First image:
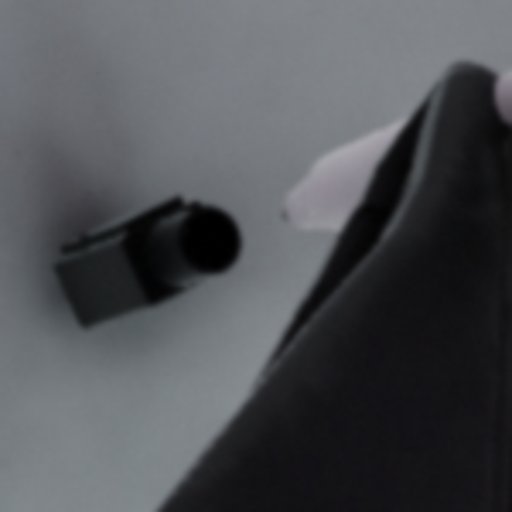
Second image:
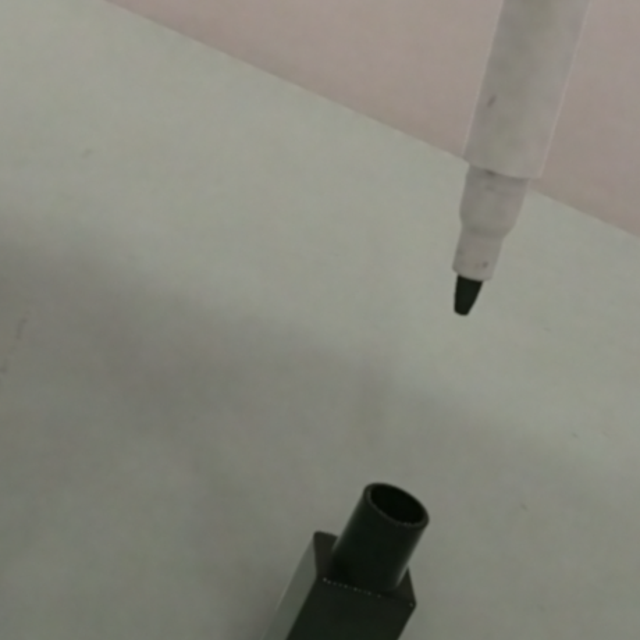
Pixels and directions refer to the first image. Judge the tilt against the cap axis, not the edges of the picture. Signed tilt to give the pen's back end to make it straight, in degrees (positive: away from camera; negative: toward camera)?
+11°
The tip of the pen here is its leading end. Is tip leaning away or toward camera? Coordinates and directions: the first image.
away
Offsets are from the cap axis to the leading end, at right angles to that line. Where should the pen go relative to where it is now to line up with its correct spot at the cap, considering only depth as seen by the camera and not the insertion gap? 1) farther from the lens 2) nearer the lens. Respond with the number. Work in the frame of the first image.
1
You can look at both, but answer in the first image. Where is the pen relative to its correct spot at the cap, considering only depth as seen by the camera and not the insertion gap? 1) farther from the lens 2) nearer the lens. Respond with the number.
2
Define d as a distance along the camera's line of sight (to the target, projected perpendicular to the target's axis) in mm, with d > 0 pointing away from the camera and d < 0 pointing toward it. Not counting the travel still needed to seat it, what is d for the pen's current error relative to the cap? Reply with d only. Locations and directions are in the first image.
-3.6
